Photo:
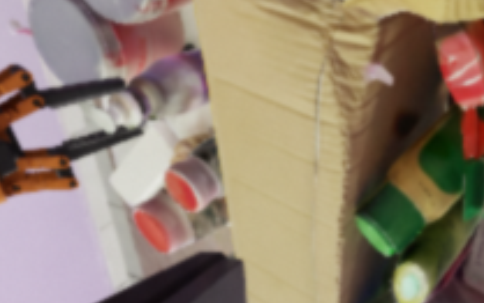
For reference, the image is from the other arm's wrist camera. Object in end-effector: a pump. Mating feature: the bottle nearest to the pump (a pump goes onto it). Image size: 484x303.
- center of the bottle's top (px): [135, 103]
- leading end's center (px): [128, 107]
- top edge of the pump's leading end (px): [118, 89]

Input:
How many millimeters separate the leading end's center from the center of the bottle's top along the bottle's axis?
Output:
Hard to tell from this far: probably 0 to 29 mm. A closer look would help.
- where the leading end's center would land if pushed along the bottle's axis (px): [135, 104]
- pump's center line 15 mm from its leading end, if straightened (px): [115, 112]

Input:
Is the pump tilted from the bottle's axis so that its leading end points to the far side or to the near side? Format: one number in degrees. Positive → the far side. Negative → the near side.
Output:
-4

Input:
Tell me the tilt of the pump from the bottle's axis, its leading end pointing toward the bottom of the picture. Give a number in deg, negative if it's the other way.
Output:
-3

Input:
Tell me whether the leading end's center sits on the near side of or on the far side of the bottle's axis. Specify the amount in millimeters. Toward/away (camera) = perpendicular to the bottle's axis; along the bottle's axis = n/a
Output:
Hard to tell from this view: probably between 3 mm to the near side and 10 mm to the far side. A closer look or another angle would help.
